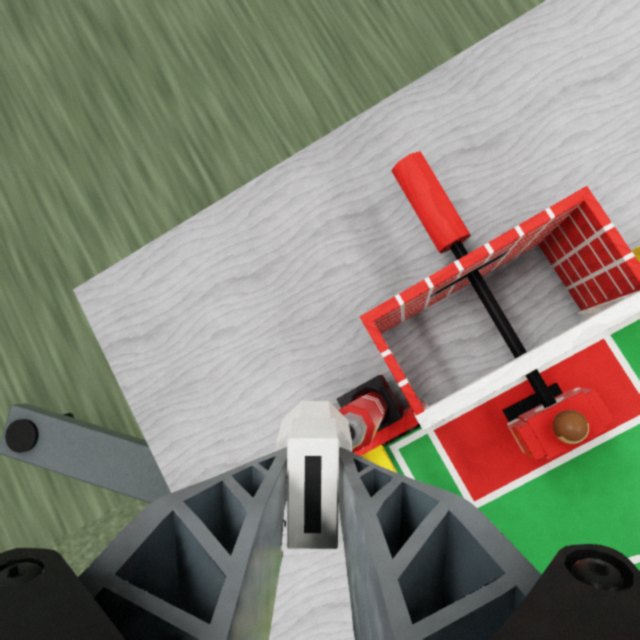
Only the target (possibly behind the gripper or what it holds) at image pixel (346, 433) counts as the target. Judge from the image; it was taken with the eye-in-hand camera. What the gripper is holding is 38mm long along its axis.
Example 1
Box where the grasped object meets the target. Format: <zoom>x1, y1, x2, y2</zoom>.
<zoom>250, 350, 410, 510</zoom>
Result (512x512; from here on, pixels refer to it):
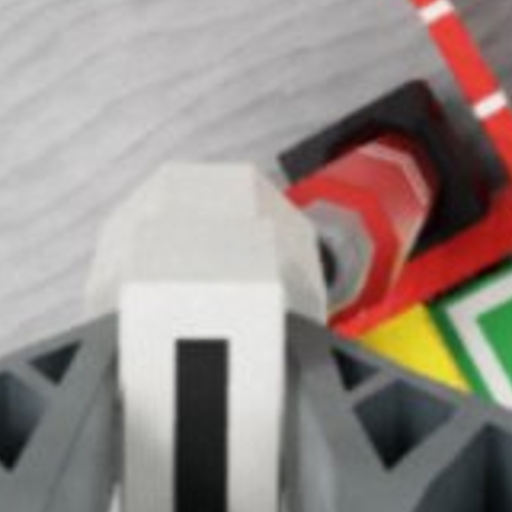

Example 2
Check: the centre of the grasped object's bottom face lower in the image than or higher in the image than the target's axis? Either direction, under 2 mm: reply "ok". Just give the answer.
ok

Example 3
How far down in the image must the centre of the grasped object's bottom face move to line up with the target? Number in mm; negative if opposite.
+0.2

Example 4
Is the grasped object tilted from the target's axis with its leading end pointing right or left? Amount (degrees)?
left, 9°

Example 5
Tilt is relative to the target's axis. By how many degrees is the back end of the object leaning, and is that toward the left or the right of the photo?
9°, toward the right.

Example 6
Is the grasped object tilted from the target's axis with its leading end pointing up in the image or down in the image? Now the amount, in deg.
up, 10°

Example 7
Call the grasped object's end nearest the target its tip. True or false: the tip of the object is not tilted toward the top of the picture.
False

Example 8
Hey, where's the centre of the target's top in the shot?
[309, 267]

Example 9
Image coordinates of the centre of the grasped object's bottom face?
[208, 266]

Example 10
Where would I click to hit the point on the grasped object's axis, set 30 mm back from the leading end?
[203, 409]

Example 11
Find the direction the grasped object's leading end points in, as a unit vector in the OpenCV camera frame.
[0.00, -0.08, 1.00]

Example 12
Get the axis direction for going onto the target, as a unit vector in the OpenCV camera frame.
[0.15, 0.09, 0.98]

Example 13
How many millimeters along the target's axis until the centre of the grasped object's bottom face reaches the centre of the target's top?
Can't tell exactly when looking along the axis: probably 0 to 10 mm. A side view would help.

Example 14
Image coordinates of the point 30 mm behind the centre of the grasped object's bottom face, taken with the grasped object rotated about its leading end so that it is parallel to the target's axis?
[126, 320]

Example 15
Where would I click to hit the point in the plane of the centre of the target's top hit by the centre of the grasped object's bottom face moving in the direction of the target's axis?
[211, 263]
